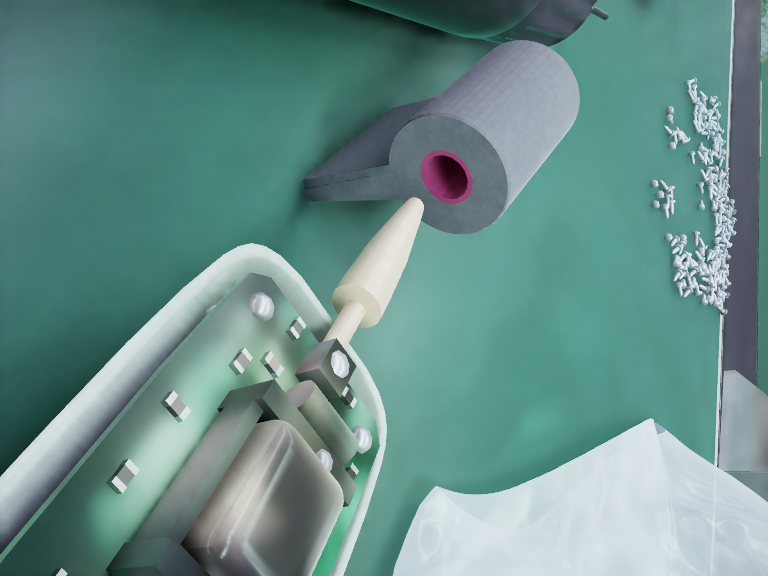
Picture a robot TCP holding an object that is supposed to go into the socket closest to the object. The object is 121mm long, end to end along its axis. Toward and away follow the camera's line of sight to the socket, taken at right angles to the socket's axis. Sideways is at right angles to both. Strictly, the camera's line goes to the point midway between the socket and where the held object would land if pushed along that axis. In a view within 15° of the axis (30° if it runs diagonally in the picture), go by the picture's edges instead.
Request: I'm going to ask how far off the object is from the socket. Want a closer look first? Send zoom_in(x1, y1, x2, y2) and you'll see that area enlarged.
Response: zoom_in(270, 100, 500, 330)
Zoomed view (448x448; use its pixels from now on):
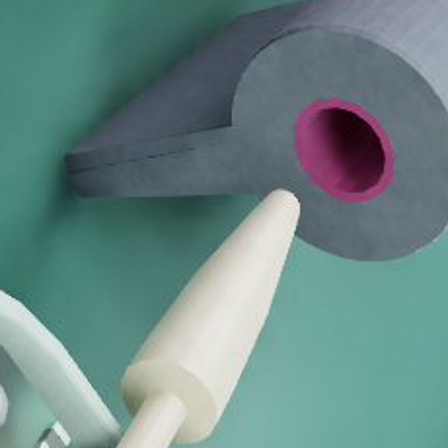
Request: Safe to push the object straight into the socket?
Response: Not yet. Tilt the object's rear end 8° left and 6° away from the camera, pivoting on its leading end. Then guide it straight in.
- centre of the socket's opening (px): (343, 150)
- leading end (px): (283, 205)
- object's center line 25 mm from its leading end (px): (165, 407)
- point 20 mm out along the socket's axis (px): (219, 278)
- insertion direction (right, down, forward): [0.49, -0.55, 0.68]
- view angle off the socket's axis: 38°
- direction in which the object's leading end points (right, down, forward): [0.32, -0.59, 0.74]
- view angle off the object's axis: 35°
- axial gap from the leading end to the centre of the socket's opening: 9.5 mm
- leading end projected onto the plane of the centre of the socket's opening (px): (338, 148)
